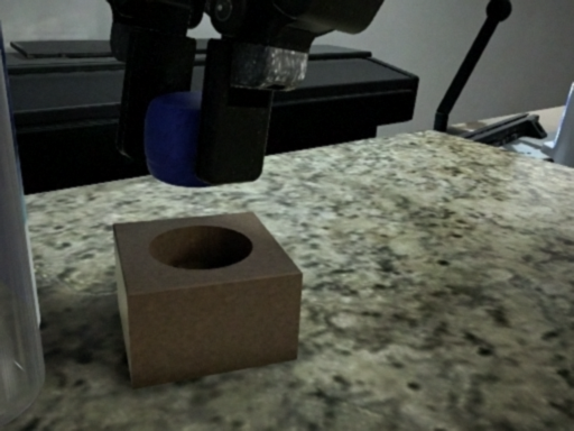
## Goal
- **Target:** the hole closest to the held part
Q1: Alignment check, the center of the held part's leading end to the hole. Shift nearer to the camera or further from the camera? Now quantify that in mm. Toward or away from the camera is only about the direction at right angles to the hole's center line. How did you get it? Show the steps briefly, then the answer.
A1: Bottom at (198, 172), hole at (201, 245)
Gap along the axis ≈ 21.6 mm
Pushed straight in, it lands at (198, 236)
Its miss has a component of 9.6 px further from the camera
Scale that way ≈ 1.3 px/mm
Offset = 9.6 / 1.3 = 7.4 mm
Final answer: Nearer, 7.4 mm
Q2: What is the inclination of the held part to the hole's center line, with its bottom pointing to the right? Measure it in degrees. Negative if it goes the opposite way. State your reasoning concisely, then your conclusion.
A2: Bottom at (198, 172)
20 mm back along its center line: (197, 108)
If it were straight, that would be at (197, 108)
The difference has a component of 0.5 px to the left
At about 3.41 px/mm, that's 0.5 / 3.41 = 0.1 mm
Its top leans asin(0.1 / 20) = 0° that way
Final answer: 0
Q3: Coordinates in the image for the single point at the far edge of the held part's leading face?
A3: (198, 158)
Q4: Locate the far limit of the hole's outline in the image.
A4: (201, 225)
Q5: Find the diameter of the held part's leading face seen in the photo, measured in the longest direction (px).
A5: 97 px
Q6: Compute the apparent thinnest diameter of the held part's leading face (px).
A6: 31 px
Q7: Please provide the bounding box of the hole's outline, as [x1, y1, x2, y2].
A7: [148, 225, 252, 269]
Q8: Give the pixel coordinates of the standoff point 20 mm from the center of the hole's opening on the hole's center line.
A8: (200, 185)
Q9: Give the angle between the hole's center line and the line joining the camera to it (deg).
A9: 65°
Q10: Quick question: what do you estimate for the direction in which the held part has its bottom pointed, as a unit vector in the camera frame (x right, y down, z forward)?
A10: [-0.04, 0.92, 0.39]
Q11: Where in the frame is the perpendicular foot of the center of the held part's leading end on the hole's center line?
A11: (200, 180)
